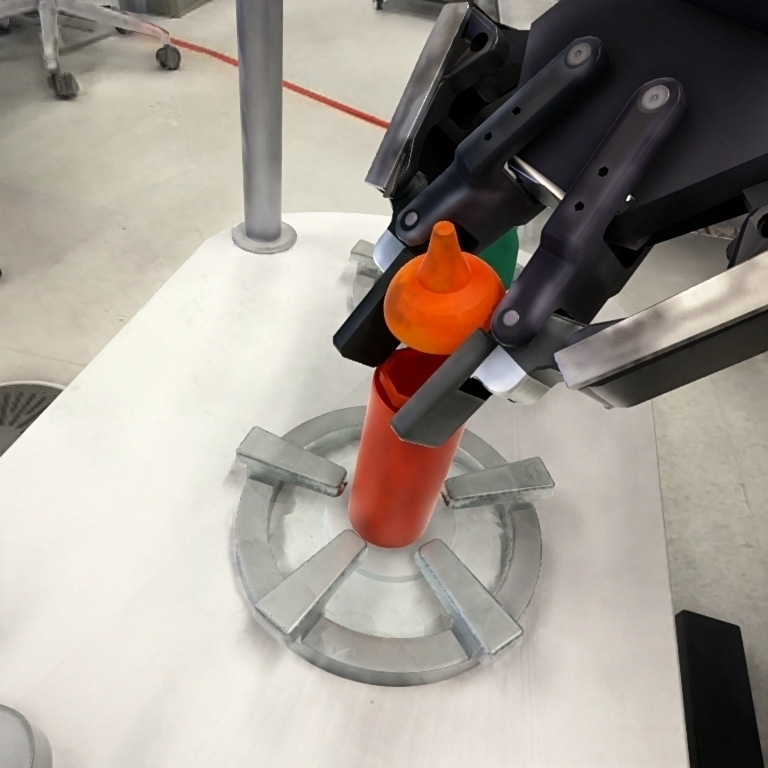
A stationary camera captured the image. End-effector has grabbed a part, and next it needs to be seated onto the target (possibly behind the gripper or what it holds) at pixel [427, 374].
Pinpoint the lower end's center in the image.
(445, 307)

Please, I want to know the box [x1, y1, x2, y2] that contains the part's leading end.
[384, 264, 507, 355]

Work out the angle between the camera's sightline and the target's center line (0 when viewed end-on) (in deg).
47

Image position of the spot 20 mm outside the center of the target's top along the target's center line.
(437, 326)

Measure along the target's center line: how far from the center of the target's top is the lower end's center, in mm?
28.4 mm

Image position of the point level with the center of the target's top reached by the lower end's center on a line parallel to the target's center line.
(429, 378)

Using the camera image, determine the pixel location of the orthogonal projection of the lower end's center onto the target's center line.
(442, 303)

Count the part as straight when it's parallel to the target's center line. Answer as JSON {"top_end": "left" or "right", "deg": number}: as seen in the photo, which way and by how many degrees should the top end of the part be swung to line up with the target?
{"top_end": "right", "deg": 11}

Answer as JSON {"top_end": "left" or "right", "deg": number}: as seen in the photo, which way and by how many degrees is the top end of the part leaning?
{"top_end": "left", "deg": 11}

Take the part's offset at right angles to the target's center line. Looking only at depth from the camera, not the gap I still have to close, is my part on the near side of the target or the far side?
It's on the near side.

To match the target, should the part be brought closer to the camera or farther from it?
Farther

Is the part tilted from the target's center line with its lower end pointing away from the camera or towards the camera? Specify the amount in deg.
11° away
